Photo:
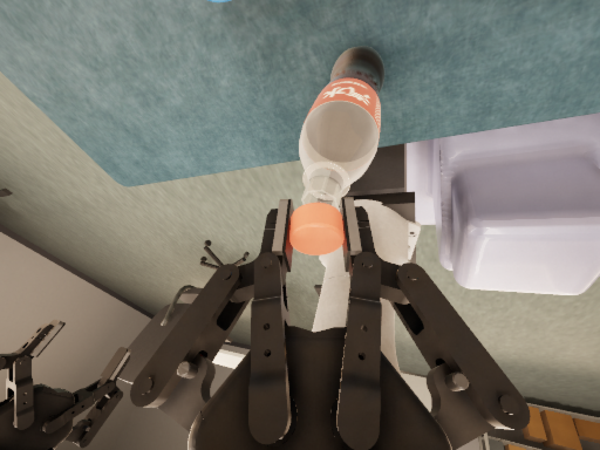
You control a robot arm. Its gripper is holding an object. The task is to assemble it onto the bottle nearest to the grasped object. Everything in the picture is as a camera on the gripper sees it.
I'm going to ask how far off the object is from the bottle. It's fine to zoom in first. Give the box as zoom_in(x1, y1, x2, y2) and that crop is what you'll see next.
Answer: zoom_in(250, 150, 370, 270)
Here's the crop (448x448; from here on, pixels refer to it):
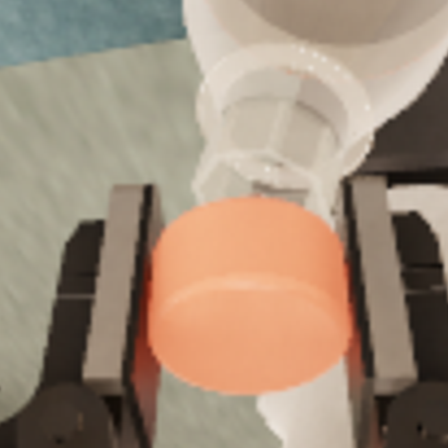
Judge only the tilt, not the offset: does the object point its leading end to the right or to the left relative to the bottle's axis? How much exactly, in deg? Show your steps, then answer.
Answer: Leading end at [247, 256]
10 mm back along its center line: [248, 308]
If it were straight, that would be at [232, 305]
The difference has a component of 16.2 px to the right
At about 6.74 px/mm, that's 16.2 / 6.74 = 2.4 mm
Its tail end leans asin(2.4 / 10) = 14° that way, so its leading end points to the left
Final answer: 14 degrees left
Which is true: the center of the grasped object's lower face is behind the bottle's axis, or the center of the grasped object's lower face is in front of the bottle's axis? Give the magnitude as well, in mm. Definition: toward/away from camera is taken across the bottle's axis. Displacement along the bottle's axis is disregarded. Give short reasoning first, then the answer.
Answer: Leading end at [247, 256], bottle at [259, 201]
Gap along the axis ≈ 15.6 mm
Pushed straight on, it lands at [268, 187]
Its miss has a component of 16.1 px toward the viewer
Scale that way ≈ 4.27 px/mm
Offset = 16.1 / 4.27 = 3.8 mm
Final answer: 3.8 mm in front
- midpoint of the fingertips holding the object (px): [249, 248]
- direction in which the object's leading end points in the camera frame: [0.03, -0.79, 0.61]
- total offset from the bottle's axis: 3.8 mm
